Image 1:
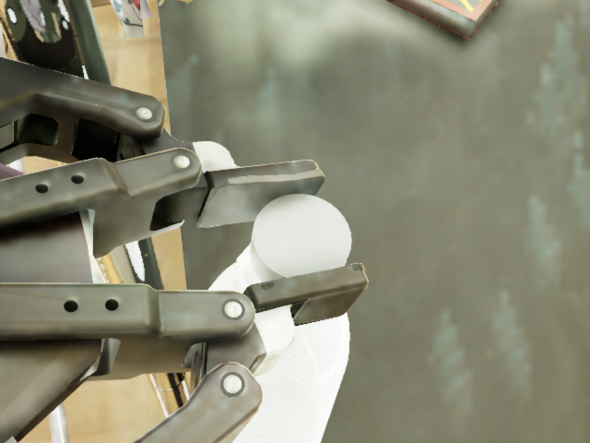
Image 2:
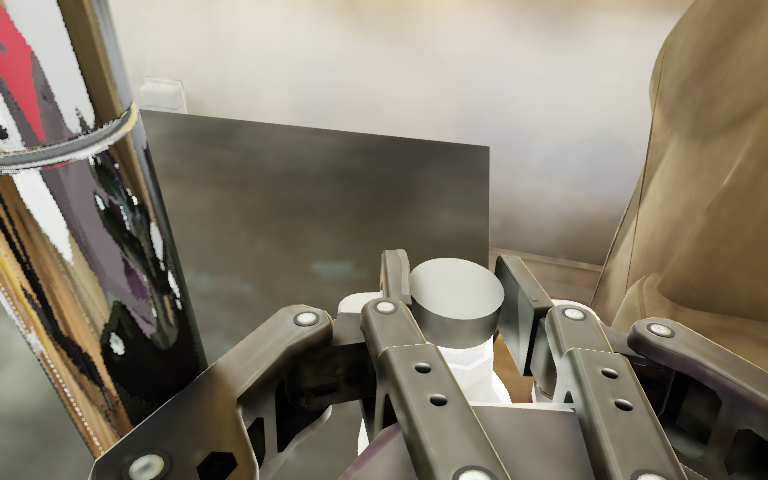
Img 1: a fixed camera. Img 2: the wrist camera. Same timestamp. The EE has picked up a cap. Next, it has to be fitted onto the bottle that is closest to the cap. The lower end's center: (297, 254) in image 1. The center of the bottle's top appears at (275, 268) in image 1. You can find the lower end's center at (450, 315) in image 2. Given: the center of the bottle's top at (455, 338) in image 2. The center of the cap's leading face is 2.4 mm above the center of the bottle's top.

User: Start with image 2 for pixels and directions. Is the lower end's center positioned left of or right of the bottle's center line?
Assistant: Left
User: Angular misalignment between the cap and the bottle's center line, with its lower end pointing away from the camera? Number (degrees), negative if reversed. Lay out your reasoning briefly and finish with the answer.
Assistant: If it were straight, the cap would be seen about 44° from end-on
It's seen about 49° from end-on
Its back end leans 49 - 44 = 5° away from the camera, so its lower end points toward the camera
Final answer: -5
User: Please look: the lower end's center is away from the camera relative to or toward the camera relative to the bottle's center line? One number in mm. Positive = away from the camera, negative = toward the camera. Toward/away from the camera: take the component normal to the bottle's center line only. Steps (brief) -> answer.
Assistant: Image 2: lower end at (450, 315), bottle at (455, 338)
Image 1: lower end at (297, 254), bottle at (275, 268)
Let g be the gap along the axis, d the offset away from image 2's camera, and s the offset to the right in image 2
s ≈ -2.8 mm
In image 2 it looks 6.8 mm out along the axis: 0.67 g + 0.74 d + 0.01 s = 6.8
In image 1 it looks 6.6 mm across the axis (right is positive): 0.99 d + 0.15 s = 6.6
Solving: g = 2.4 mm, d = 7.1 mm
Final answer: 7.1
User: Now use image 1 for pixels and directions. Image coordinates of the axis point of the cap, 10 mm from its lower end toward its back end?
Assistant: (301, 239)
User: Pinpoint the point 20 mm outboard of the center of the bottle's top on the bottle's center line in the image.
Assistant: (277, 236)
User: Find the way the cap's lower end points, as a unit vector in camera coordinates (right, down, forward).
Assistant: [-0.13, 0.51, 0.85]
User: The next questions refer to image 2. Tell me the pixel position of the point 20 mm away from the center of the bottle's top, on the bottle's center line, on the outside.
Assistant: (464, 292)
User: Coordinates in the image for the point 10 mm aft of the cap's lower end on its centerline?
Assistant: (454, 291)
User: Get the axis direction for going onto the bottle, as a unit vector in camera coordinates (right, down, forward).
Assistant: [-0.03, 0.78, 0.62]
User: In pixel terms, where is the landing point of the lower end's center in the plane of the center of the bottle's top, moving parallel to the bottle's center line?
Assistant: (449, 320)
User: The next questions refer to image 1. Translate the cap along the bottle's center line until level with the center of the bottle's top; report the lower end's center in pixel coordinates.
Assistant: (296, 258)
